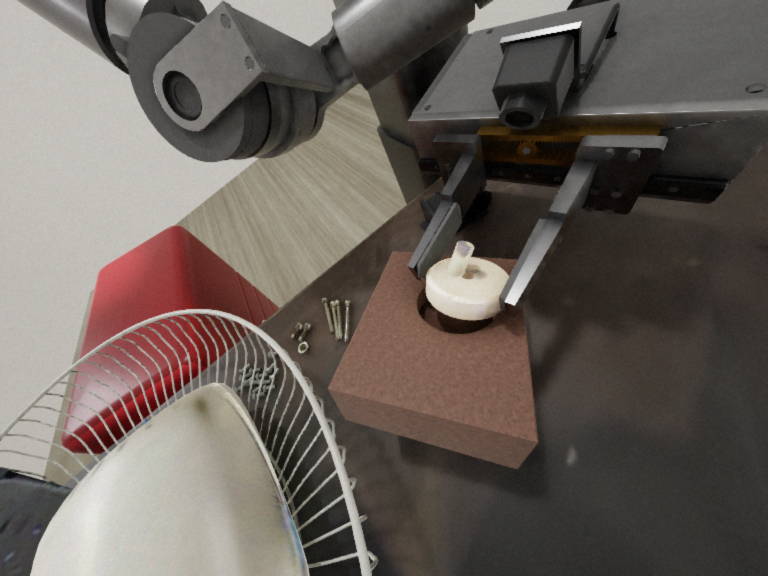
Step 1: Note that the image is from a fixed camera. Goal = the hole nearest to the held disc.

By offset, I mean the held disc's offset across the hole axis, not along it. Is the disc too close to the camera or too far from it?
Too far

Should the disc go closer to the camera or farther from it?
Closer

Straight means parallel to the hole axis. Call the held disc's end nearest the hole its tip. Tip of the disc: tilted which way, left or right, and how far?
2° to the left

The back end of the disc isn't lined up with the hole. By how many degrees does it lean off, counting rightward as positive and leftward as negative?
+2°

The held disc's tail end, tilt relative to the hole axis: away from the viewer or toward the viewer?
away

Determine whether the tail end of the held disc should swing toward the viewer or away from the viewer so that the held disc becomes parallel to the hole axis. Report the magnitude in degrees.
toward, 6 degrees

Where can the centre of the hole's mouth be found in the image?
(455, 302)

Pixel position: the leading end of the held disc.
(464, 294)

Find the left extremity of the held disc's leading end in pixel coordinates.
(426, 290)

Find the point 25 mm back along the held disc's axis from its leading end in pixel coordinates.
(471, 252)

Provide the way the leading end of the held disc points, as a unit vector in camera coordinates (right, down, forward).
[0.07, 0.81, 0.59]

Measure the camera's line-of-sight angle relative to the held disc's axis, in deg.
53 degrees

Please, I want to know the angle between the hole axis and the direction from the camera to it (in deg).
45 degrees

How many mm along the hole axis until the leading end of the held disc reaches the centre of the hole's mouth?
5.2 mm

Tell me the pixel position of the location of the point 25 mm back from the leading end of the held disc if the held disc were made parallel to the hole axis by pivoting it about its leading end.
(469, 255)

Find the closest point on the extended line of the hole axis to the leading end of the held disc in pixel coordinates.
(456, 295)

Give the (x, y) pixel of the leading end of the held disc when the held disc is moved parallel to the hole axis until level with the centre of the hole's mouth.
(464, 301)
